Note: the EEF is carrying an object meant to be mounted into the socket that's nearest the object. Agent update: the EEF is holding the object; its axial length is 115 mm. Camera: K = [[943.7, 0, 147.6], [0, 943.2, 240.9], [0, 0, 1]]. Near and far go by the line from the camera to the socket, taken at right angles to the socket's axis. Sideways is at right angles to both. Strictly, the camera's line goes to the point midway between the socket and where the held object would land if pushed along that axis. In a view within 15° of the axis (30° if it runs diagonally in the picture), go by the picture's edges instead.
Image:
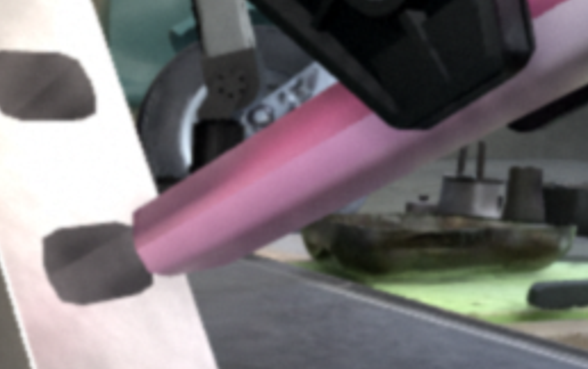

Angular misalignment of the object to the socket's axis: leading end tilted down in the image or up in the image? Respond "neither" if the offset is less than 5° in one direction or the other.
neither
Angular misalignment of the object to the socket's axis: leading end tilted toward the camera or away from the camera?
Away
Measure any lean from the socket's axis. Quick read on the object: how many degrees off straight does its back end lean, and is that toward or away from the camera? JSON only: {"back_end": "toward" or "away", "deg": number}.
{"back_end": "toward", "deg": 4}
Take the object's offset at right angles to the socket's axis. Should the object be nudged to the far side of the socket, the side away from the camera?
No
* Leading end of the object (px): [186, 235]
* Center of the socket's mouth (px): [99, 262]
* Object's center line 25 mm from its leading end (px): [307, 169]
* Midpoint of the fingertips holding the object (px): [527, 80]
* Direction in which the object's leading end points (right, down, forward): [-0.58, 0.33, 0.75]
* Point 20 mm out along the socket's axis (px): [182, 215]
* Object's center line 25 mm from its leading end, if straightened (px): [314, 165]
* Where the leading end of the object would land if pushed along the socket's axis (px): [113, 275]
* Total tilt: 4°
